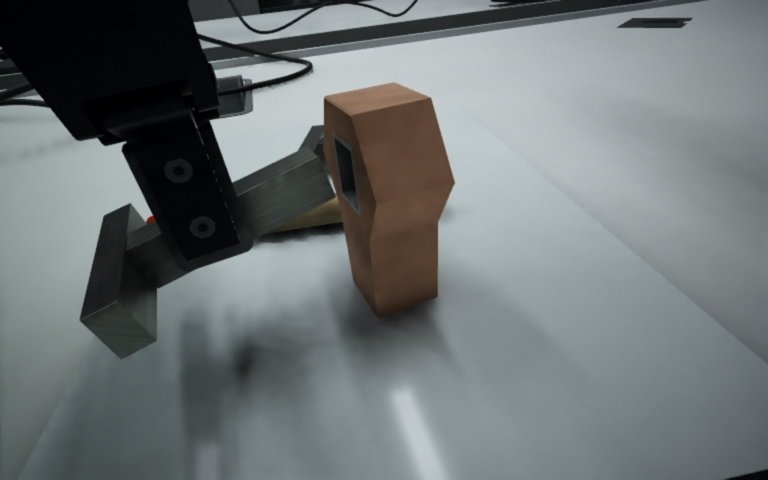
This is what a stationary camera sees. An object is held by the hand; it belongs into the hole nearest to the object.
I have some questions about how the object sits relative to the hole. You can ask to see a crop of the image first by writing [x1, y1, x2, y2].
[180, 70, 400, 290]
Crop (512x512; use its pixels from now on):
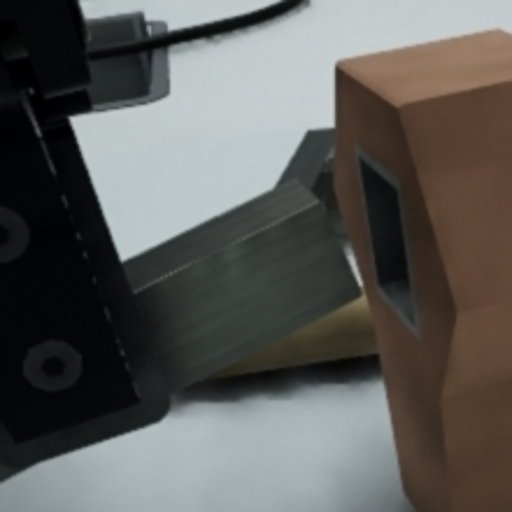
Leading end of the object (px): (331, 235)
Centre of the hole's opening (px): (387, 241)
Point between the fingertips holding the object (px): (77, 390)
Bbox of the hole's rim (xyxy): [358, 155, 416, 328]
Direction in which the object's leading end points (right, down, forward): [0.86, -0.47, 0.17]
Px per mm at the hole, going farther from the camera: 2.0
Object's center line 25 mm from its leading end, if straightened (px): (147, 282)
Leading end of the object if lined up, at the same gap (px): (350, 251)
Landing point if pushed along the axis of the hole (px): (367, 226)

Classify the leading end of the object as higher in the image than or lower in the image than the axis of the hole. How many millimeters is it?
Higher, 3 mm

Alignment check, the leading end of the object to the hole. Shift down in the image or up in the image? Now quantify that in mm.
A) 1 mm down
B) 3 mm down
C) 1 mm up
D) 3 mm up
B

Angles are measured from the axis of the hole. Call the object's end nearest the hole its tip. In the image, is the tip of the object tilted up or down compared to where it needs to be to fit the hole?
up

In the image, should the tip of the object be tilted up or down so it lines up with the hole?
down

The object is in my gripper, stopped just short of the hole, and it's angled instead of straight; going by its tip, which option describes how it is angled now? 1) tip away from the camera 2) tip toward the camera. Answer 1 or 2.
2

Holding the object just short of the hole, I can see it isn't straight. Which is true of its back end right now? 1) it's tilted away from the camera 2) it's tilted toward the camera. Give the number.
1

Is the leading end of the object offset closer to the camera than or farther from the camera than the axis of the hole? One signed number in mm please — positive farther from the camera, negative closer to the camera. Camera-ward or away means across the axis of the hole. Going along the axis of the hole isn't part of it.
8

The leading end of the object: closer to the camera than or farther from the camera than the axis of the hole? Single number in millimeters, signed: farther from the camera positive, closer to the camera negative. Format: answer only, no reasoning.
8
